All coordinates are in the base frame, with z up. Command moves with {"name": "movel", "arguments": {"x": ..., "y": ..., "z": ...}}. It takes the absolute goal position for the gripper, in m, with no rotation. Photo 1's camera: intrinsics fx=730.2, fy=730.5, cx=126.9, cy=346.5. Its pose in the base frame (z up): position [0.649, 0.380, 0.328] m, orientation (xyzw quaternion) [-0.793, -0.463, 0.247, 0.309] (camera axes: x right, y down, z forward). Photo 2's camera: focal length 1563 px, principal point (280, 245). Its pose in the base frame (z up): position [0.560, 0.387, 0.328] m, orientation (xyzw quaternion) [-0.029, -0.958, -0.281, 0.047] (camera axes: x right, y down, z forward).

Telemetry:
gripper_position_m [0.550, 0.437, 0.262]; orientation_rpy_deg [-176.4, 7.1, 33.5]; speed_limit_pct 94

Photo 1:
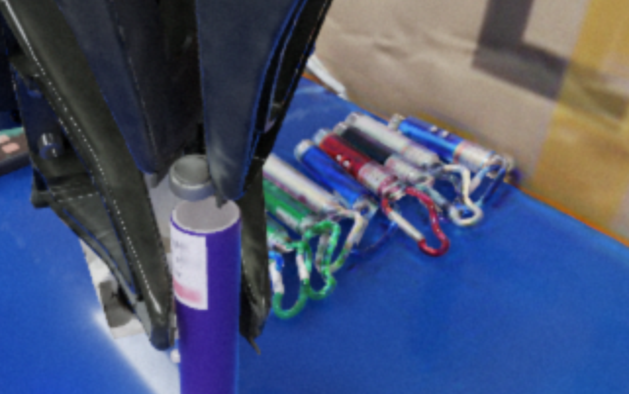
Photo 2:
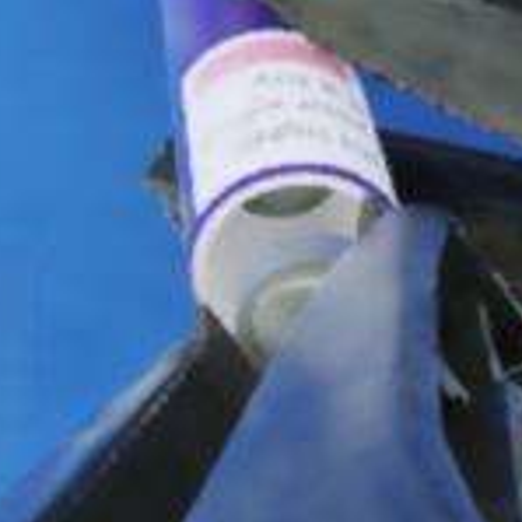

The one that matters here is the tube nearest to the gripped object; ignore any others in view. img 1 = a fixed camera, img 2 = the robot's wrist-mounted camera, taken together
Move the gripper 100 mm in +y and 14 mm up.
{"name": "movel", "arguments": {"x": 0.550, "y": 0.537, "z": 0.276}}
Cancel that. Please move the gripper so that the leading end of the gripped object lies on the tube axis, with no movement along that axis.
{"name": "movel", "arguments": {"x": 0.551, "y": 0.439, "z": 0.262}}
